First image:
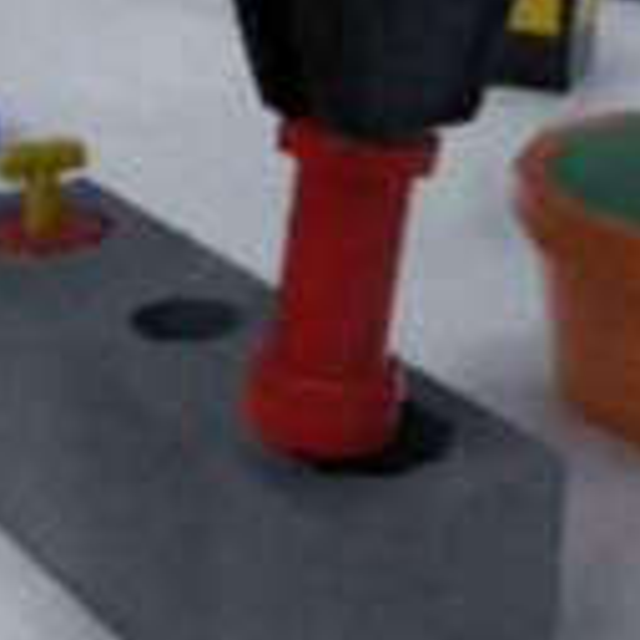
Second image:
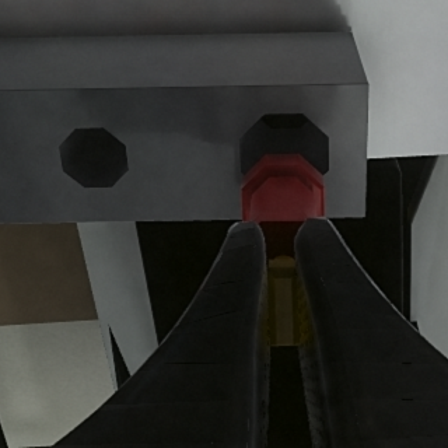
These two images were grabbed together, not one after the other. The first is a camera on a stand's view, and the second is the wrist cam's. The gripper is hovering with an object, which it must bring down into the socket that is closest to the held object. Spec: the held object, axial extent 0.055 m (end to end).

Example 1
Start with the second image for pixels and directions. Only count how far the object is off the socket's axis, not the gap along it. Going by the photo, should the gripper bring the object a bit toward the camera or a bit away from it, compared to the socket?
A bit toward the camera, 8 mm.
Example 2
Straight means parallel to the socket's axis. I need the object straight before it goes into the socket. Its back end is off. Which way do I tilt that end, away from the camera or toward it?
Away from the camera.
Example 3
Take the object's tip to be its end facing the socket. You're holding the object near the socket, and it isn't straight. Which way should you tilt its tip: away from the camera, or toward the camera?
toward
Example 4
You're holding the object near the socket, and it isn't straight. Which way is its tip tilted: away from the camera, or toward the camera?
away
